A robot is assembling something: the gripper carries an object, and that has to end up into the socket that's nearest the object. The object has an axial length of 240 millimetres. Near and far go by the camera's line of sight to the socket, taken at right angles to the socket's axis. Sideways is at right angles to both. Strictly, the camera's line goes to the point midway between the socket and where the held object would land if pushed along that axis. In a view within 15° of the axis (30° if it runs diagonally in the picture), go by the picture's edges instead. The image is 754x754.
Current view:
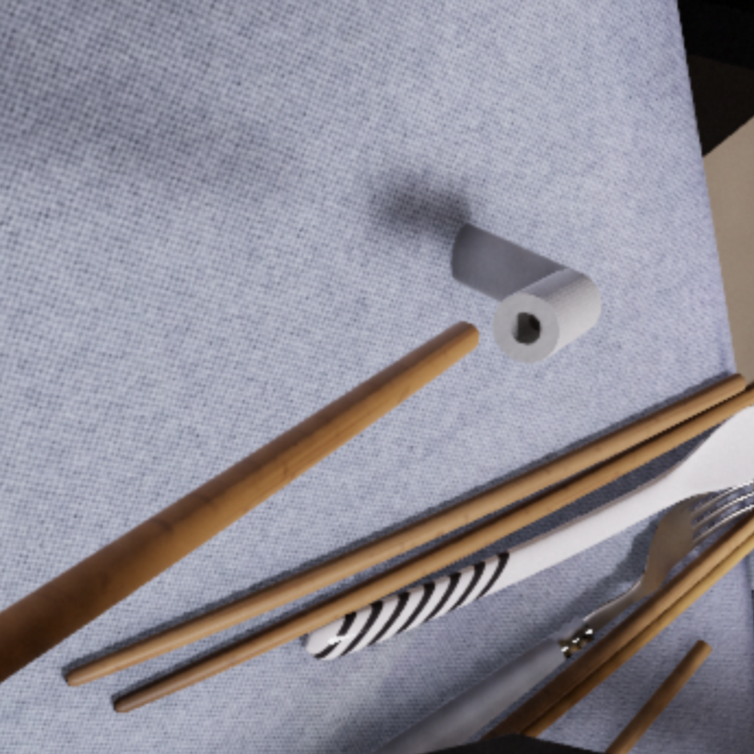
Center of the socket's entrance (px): [525, 328]
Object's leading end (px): [465, 335]
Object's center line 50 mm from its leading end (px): [366, 403]
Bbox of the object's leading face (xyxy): [451, 320, 480, 350]
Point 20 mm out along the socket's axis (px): [491, 348]
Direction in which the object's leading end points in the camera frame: [0.25, -0.07, 0.97]
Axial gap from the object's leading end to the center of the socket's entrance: 0.0286 m
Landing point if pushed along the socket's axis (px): [516, 308]
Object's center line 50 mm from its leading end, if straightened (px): [350, 397]
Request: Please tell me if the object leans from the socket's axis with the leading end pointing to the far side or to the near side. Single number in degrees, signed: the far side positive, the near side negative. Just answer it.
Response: 2
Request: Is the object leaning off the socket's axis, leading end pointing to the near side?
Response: No
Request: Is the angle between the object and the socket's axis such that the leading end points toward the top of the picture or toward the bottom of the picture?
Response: Up
